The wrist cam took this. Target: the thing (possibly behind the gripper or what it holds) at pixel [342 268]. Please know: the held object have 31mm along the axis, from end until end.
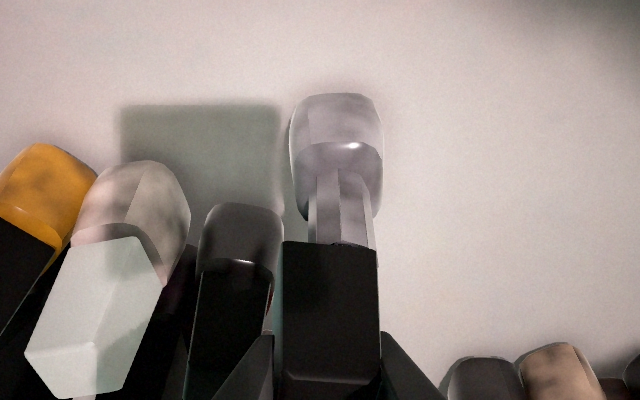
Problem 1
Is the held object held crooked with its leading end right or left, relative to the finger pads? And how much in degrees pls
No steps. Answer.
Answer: 1 deg right
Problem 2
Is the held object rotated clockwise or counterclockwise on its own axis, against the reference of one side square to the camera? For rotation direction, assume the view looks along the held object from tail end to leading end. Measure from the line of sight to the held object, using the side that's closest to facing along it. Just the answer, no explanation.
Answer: clockwise
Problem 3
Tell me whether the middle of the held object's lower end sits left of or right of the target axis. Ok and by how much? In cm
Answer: 0.42 cm left
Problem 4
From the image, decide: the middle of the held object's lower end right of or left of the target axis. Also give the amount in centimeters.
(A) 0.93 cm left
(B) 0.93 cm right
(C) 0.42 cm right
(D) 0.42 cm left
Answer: D
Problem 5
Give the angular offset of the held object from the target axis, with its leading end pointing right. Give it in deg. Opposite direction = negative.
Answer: 0
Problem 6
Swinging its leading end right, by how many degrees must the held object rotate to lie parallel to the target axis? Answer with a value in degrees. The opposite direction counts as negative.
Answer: 0
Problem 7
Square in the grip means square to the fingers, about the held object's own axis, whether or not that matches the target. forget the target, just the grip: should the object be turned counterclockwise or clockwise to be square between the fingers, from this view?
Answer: counterclockwise
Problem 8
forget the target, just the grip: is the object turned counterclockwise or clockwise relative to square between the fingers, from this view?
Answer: clockwise
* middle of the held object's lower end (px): (323, 281)
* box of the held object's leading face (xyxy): [271, 239, 378, 318]
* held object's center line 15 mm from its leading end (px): (324, 336)
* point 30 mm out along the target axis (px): (349, 384)
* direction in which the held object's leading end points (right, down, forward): [-0.01, -0.57, 0.82]
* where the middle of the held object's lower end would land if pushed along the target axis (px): (323, 268)
